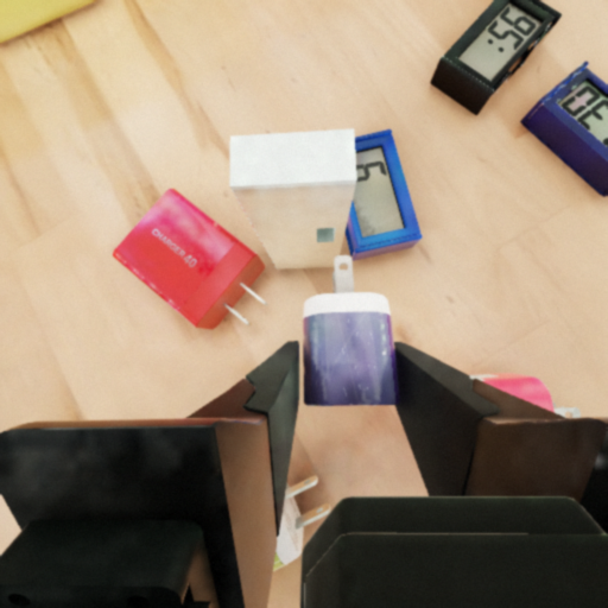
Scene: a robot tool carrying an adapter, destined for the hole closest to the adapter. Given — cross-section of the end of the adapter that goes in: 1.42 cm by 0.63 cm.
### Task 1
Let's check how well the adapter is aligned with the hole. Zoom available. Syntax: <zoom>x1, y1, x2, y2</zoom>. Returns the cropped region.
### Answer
<zoom>230, 180, 430, 380</zoom>
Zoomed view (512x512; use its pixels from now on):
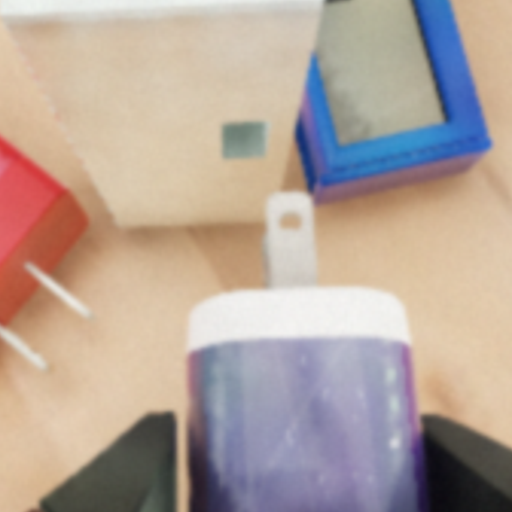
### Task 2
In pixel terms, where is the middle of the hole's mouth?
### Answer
(244, 141)
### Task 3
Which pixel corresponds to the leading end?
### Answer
(284, 212)
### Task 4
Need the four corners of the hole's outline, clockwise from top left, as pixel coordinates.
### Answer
(221, 123), (270, 121), (265, 157), (222, 159)
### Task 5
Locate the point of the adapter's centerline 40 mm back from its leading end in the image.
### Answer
(300, 487)
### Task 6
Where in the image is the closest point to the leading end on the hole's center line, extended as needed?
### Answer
(247, 212)
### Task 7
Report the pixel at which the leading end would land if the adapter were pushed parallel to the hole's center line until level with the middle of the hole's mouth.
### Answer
(281, 143)
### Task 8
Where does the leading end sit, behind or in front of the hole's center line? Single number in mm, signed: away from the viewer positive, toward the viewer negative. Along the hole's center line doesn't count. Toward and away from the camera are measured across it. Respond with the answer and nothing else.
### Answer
2
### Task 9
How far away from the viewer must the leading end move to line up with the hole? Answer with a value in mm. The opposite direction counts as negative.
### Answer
-2
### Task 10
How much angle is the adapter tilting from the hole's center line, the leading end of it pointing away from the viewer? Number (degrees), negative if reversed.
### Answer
10
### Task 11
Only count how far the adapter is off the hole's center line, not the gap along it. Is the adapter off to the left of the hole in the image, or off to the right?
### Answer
It's off to the right.
